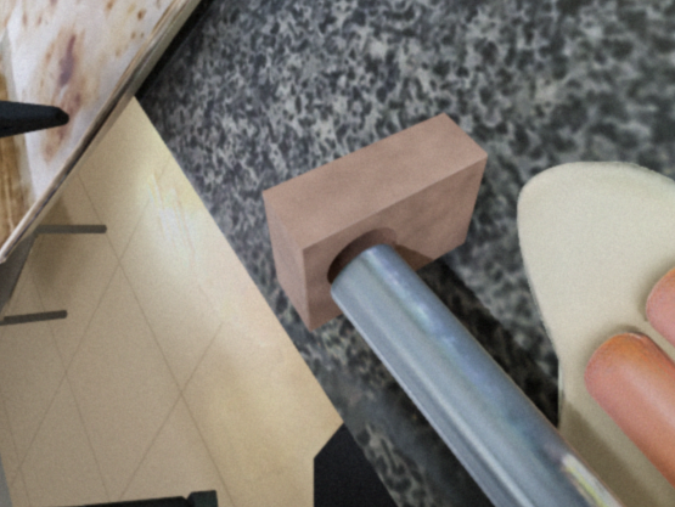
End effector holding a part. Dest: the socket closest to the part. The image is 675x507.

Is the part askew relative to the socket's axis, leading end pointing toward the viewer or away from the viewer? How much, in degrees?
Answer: 4.0 degrees toward
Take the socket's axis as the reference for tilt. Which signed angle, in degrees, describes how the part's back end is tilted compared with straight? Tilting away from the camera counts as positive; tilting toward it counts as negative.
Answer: +4.0°
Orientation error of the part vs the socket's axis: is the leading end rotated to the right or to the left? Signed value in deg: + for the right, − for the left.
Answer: -3.5
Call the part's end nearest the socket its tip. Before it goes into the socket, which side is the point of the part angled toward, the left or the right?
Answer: It's angled toward the left.
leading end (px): x=361, y=270
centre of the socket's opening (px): x=363, y=257
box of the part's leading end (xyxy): [329, 242, 391, 298]
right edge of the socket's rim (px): x=395, y=232
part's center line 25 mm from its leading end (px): x=414, y=333
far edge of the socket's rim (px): x=373, y=271
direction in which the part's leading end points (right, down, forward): [-0.64, -0.63, 0.45]
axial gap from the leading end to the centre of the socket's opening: 3 mm
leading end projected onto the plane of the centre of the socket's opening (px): x=355, y=263
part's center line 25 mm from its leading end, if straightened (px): x=409, y=336
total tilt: 5.3 degrees
